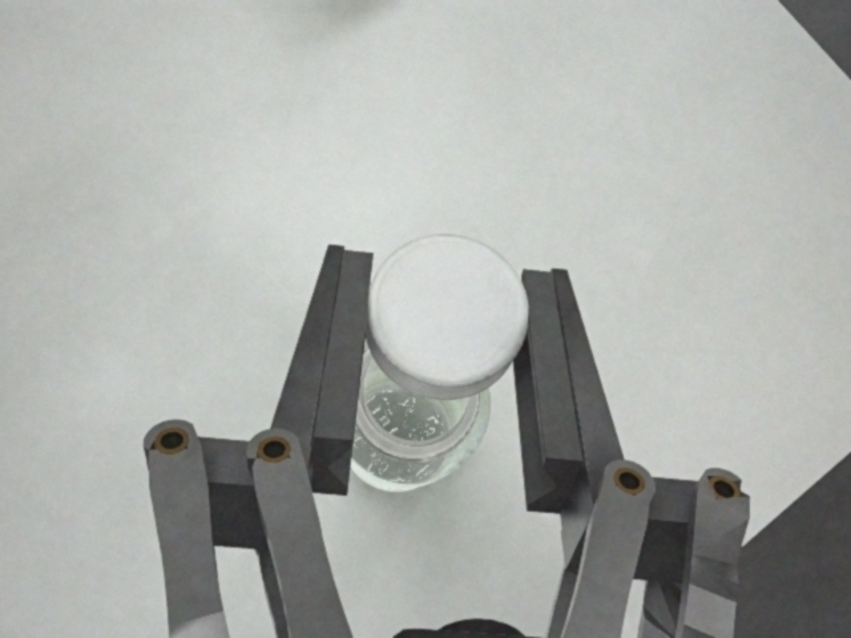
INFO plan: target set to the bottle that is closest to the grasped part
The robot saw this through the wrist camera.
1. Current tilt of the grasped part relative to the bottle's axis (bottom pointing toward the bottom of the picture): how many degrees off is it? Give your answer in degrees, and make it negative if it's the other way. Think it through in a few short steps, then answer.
Bottom at [443, 323]
10 mm back along its center line: [447, 310]
If it were straight, that would be at [446, 314]
The difference has a component of 3.8 px toward the top of the picture
At about 3.96 px/mm, that's 3.8 / 3.96 = 1.0 mm
Its upper end leans asin(1.0 / 10) = 6° that way, so its bottom points toward the bottom of the picture
Answer: 6

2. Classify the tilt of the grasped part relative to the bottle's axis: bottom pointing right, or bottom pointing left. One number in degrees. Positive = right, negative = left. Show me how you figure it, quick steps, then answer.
Bottom at [443, 323]
10 mm back along its center line: [447, 310]
If it were straight, that would be at [446, 314]
The difference has a component of 0.8 px right
At about 4.06 px/mm, that's 0.8 / 4.06 = 0.2 mm
Its upper end leans asin(0.2 / 10) = 1° that way, so its bottom points left
Answer: -1

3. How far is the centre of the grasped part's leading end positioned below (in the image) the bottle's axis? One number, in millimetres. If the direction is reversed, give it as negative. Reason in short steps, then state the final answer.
Bottom at [443, 323], bottle at [417, 387]
Gap along the axis ≈ 32.4 mm
Pushed straight on, it lands at [432, 348]
Its miss has a component of 39.4 px toward the top of the picture
Scale that way ≈ 3.32 px/mm
Offset = 39.4 / 3.32 = 11.9 mm
Answer: -11.9

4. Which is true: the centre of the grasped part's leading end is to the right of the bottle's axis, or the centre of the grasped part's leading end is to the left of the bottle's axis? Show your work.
Bottom at [443, 323], bottle at [417, 387]
Gap along the axis ≈ 32.4 mm
Pushed straight on, it lands at [432, 348]
Its miss has a component of 15.5 px right
Scale that way ≈ 3.35 px/mm
Offset = 15.5 / 3.35 = 4.6 mm
Answer: right
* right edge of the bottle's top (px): [476, 387]
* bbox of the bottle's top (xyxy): [358, 330, 475, 446]
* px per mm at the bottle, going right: 3.4
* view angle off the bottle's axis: 9 deg
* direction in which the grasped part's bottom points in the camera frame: [-0.09, 0.33, 0.94]
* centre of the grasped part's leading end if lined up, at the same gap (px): [425, 368]
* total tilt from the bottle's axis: 6 deg
